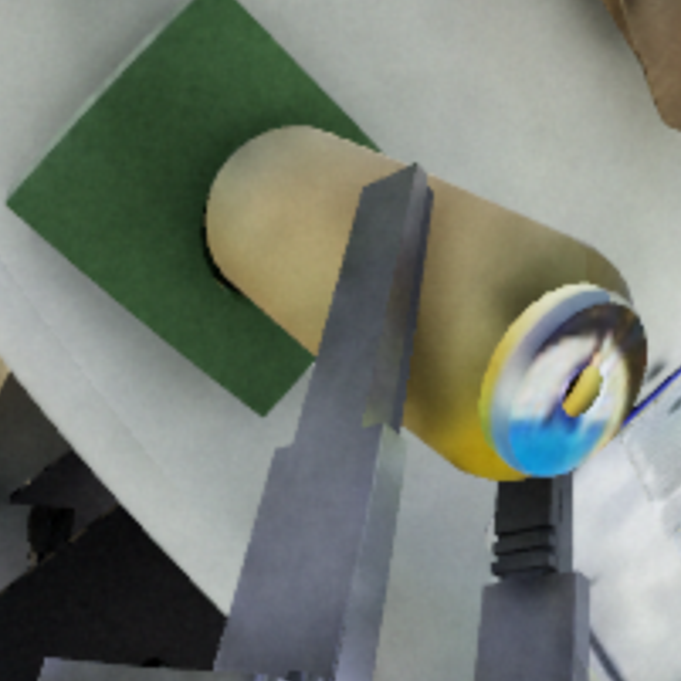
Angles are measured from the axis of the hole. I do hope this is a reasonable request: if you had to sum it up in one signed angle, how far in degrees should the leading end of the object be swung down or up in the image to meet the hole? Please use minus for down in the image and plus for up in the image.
-5°
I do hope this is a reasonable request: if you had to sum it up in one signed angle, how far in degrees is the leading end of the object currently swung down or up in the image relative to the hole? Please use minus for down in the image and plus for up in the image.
+5°
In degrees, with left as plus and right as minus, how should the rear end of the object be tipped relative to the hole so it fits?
+8°
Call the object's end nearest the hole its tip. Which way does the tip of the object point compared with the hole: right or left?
Left
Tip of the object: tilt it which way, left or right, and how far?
8° to the right
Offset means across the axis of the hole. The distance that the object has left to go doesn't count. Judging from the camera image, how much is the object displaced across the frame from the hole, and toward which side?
2.1 mm toward the left
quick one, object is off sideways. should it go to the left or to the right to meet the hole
to the right
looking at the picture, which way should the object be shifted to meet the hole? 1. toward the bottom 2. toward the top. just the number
1
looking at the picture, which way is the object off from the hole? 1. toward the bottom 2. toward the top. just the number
2
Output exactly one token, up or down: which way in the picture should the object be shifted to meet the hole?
down
